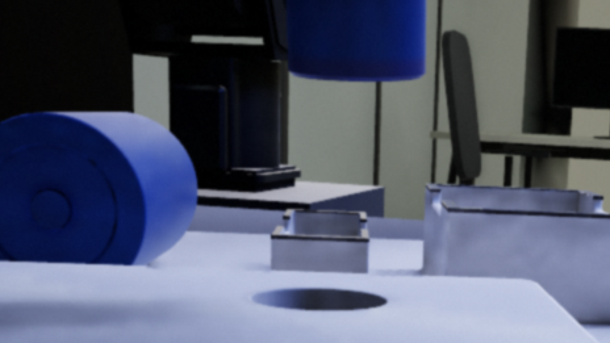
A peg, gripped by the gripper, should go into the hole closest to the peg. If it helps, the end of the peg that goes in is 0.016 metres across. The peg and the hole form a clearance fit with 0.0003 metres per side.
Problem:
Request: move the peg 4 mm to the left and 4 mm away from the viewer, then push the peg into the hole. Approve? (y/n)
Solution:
No. Tilt the peg's tail end 2 deg to the right and 6 deg away from the viewer, pivoting on its bottom. Then make that move, and push it straight in.

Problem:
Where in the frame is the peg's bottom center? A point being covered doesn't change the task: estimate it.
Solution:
(357, 75)

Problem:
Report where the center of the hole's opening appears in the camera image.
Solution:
(319, 298)

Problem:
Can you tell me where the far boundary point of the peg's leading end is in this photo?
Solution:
(356, 69)

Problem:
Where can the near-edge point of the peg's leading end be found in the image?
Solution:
(358, 82)

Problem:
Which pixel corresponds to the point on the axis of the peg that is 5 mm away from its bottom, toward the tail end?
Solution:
(356, 31)

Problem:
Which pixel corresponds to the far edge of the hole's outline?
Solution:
(320, 287)

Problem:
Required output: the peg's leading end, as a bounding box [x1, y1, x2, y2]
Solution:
[288, 69, 425, 82]

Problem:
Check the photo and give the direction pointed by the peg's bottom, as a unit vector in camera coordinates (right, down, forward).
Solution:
[-0.03, 0.94, 0.34]

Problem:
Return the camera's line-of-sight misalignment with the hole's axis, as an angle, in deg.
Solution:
80 deg

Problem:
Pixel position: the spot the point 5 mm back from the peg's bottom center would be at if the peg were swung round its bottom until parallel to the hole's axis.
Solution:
(358, 31)

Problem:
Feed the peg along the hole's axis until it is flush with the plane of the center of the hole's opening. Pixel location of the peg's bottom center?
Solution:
(351, 304)
